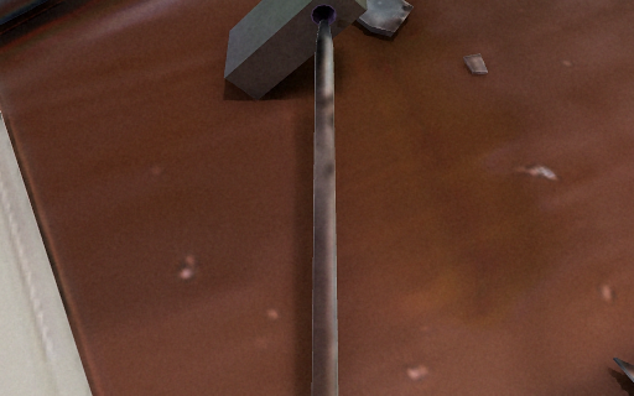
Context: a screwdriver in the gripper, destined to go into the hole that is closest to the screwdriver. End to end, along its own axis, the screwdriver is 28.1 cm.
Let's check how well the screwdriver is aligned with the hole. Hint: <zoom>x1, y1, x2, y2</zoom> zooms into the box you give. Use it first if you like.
<zoom>250, 0, 380, 130</zoom>
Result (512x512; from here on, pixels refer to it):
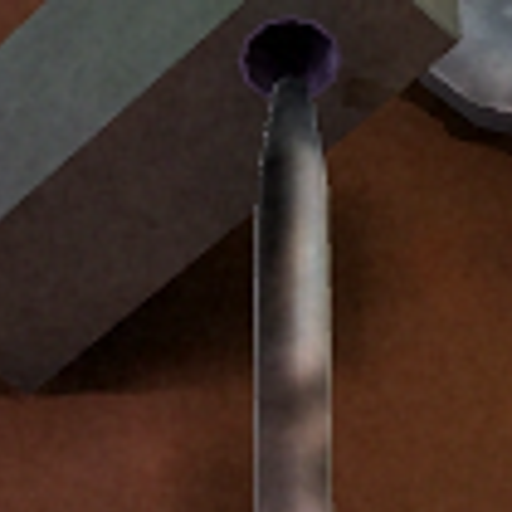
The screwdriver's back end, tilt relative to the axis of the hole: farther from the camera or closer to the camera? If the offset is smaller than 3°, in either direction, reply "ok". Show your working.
If it were straight, the screwdriver would be seen about 36° from end-on
It's seen about 41° from end-on
Its back end leans 41 - 36 = 5° farther from the camera, so its leading end points closer to the camera
Final answer: farther
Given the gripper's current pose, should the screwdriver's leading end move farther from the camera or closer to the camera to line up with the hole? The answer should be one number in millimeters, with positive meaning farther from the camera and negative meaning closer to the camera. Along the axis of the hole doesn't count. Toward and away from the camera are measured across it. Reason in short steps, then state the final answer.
Leading end at (291, 89), hole at (290, 60)
Gap along the axis ≈ 3.7 mm
Pushed straight in, it lands at (290, 63)
Its miss has a component of 3.4 px farther from the camera
Scale that way ≈ 9.66 px/mm
Offset = 3.4 / 9.66 = 0.4 mm
Final answer: -0.4
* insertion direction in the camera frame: [-0.01, -0.78, 0.62]
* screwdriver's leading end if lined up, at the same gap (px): (290, 85)
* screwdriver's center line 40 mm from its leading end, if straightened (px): (299, 405)
